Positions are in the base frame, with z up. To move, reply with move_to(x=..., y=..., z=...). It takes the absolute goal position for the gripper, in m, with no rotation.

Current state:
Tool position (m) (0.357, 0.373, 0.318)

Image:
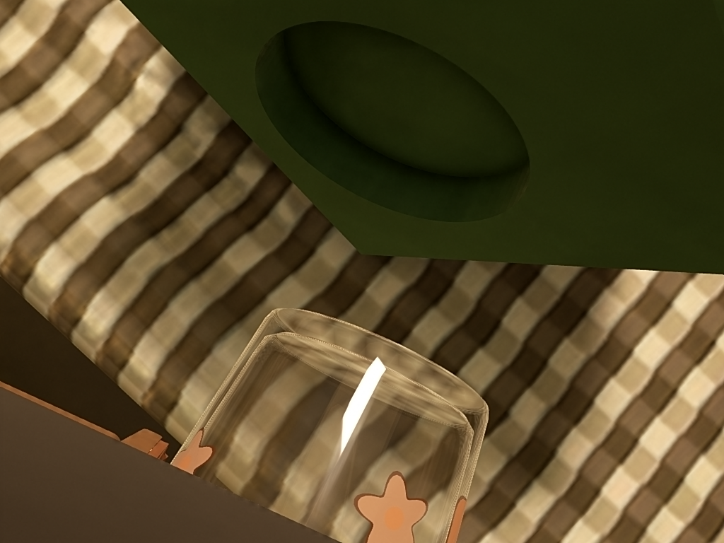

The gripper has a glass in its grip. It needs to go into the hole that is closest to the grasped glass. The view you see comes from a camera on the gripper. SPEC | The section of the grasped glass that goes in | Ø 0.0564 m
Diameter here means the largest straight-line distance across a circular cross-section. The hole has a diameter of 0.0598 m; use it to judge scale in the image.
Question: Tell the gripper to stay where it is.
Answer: move_to(x=0.357, y=0.373, z=0.318)
